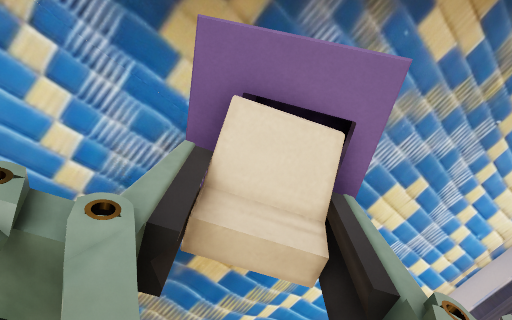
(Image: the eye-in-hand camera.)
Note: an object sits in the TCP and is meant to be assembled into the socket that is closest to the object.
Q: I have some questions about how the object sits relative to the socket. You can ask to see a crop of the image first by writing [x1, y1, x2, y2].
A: [120, 0, 400, 280]
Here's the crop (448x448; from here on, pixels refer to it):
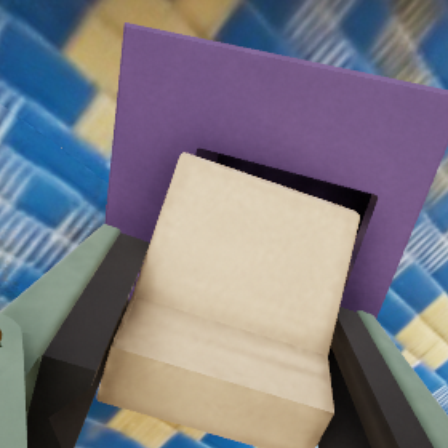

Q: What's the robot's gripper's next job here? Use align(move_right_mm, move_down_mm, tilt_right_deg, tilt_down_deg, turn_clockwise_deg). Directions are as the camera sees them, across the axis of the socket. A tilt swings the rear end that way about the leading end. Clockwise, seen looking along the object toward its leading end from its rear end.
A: align(4.0, 0.5, -16, -1, -7)

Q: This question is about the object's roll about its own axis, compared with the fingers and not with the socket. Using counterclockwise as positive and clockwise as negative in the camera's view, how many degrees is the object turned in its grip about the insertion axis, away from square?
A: +2°

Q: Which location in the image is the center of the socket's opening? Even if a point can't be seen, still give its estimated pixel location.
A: [261, 254]

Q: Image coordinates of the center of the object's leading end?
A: [239, 263]

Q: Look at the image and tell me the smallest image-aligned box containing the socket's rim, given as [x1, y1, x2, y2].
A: [169, 147, 379, 354]

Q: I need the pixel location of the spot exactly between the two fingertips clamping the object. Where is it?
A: [228, 303]

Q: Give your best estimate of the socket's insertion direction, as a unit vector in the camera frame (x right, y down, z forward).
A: [0.30, -0.34, 0.89]

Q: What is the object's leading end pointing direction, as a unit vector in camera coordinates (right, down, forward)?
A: [0.03, -0.37, 0.93]

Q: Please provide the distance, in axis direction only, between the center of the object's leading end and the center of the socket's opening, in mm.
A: 9.9 mm

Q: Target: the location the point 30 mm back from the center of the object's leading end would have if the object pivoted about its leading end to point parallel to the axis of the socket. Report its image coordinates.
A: [204, 312]

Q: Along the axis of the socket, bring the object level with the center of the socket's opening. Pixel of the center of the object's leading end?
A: [248, 251]

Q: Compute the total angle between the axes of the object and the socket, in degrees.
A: 16°
